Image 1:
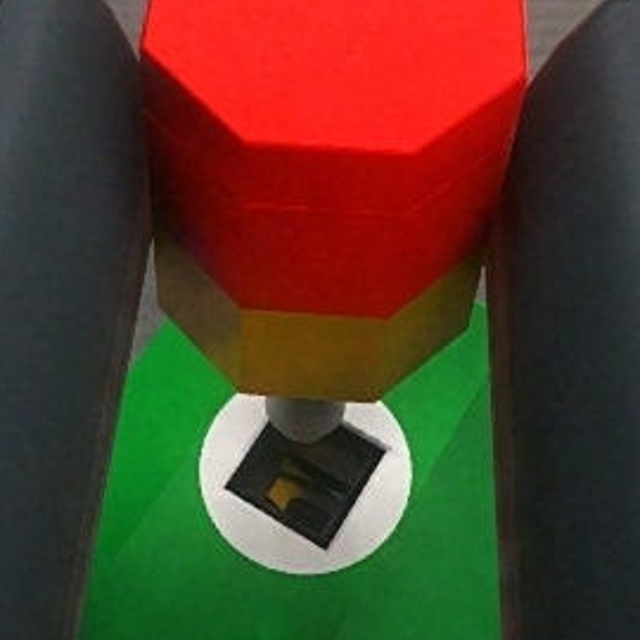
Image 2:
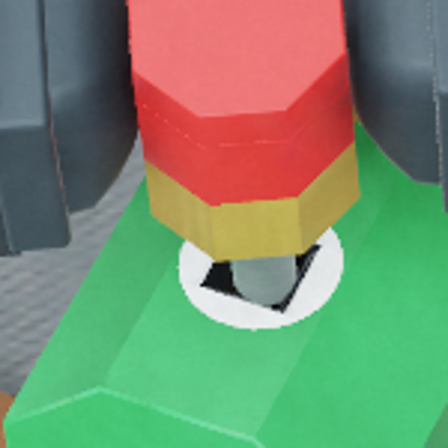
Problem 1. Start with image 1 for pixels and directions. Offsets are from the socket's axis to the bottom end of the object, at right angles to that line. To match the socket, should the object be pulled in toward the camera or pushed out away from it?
Pulled in
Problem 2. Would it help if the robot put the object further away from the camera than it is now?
No
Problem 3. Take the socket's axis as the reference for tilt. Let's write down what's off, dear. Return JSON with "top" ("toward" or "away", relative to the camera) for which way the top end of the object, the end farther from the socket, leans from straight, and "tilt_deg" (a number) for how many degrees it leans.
{"top": "away", "tilt_deg": 5}
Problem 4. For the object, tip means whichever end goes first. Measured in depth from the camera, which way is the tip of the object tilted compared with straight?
Toward the camera
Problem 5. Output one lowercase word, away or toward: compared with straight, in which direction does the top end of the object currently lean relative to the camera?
away
